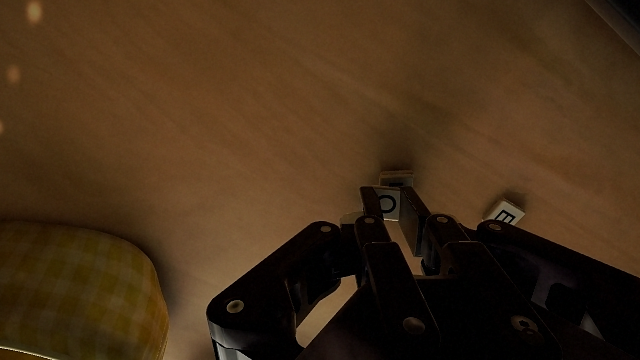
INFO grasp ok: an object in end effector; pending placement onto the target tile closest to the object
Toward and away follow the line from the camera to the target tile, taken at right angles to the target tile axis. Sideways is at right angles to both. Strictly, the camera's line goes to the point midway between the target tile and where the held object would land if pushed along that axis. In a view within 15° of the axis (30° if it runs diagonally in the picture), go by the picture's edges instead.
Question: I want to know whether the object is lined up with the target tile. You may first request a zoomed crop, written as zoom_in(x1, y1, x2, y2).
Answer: zoom_in(340, 160, 460, 280)
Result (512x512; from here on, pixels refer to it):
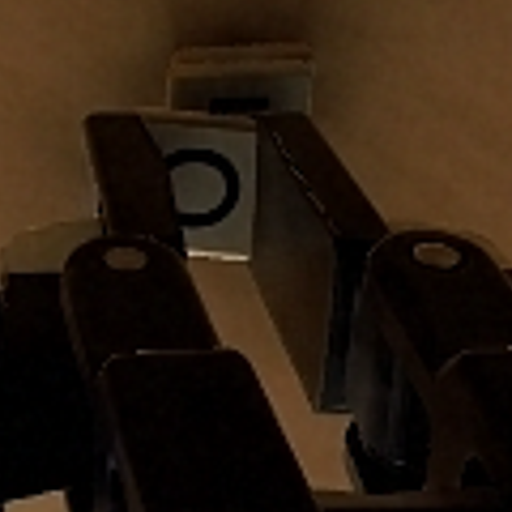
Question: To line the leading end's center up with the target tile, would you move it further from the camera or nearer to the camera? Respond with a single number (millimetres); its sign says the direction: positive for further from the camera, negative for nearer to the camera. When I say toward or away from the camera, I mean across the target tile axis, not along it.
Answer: -0.2
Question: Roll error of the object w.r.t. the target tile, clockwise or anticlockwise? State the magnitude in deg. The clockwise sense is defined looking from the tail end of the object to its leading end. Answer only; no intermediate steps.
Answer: clockwise, 9°
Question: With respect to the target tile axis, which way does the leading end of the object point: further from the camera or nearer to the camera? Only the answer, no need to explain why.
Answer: further
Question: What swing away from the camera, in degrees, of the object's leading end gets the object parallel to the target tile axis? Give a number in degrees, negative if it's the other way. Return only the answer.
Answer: -9
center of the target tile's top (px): (239, 135)
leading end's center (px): (188, 178)
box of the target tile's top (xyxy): [165, 67, 315, 200]
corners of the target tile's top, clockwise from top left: (171, 74), (315, 67), (304, 194), (165, 200)
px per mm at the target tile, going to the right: 7.6
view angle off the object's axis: 22°
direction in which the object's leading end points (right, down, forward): [0.02, -0.26, 0.97]
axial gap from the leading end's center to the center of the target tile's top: 4.3 mm
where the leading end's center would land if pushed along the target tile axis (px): (181, 163)
